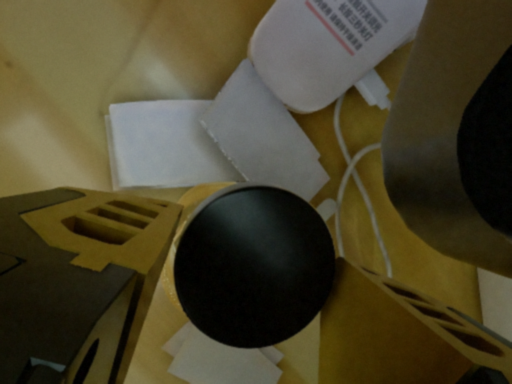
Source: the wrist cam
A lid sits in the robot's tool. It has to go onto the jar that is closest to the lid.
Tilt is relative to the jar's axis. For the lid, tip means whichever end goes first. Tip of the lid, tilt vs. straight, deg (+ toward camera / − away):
-3°

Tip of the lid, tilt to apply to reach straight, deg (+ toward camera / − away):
3°

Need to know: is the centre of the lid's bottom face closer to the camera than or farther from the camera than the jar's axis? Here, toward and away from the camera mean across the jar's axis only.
closer

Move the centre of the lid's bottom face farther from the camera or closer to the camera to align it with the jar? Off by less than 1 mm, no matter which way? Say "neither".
farther

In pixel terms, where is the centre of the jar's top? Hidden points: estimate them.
(224, 269)

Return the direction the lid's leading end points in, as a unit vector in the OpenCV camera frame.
[-0.15, -0.12, 0.98]

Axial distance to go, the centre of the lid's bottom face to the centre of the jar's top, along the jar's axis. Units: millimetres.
8 mm

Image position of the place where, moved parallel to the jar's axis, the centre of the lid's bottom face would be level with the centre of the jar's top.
(248, 248)
